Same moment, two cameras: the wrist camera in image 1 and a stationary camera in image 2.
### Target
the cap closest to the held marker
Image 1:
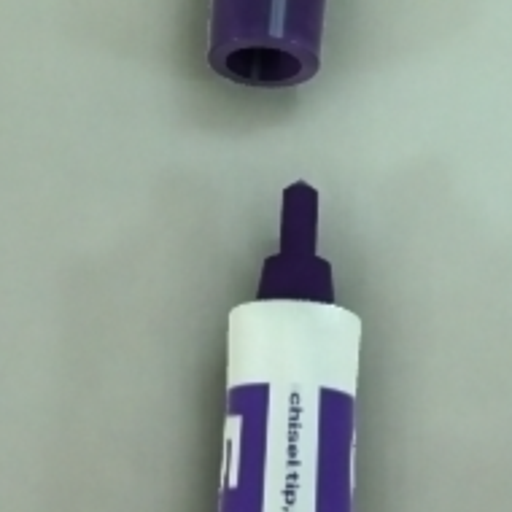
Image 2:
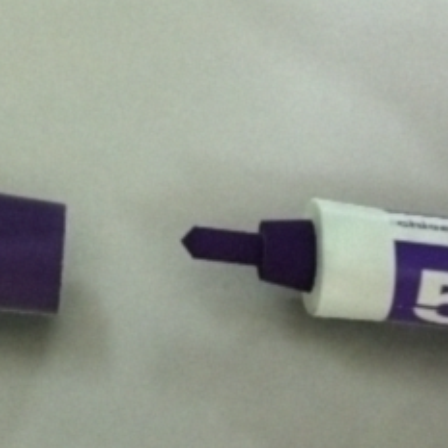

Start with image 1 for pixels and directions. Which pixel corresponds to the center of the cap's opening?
(263, 64)
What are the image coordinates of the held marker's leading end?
(301, 178)
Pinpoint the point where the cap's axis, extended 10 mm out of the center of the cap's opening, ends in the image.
(257, 127)
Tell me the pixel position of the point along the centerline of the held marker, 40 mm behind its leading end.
(286, 489)
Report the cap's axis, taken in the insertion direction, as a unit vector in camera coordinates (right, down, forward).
[0.08, -0.87, 0.49]
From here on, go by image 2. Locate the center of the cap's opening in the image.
(63, 259)
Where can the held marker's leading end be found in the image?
(179, 240)
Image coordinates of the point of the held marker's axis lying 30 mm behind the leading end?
(387, 265)
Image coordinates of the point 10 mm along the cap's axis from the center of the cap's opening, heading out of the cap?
(130, 267)
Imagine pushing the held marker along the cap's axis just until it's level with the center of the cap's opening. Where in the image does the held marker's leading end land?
(65, 226)
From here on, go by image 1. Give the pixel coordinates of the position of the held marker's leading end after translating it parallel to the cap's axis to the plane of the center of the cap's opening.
(308, 65)
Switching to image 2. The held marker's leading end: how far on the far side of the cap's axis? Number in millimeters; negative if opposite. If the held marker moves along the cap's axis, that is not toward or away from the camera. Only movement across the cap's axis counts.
4.3
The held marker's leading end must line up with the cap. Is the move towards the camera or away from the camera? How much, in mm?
towards, 4.3 mm
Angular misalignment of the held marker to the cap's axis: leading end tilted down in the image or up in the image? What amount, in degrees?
down, 0.4°
